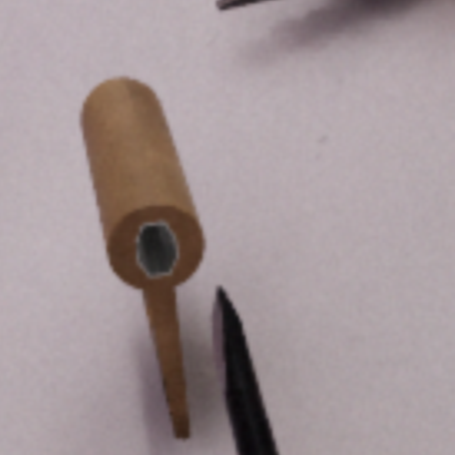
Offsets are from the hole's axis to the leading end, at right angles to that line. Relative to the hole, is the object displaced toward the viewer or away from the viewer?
Toward the viewer
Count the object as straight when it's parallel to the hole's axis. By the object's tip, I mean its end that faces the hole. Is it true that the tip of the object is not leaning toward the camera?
Yes
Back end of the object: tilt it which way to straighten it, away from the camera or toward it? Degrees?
Away from the camera, 4.3°
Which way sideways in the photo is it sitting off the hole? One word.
right
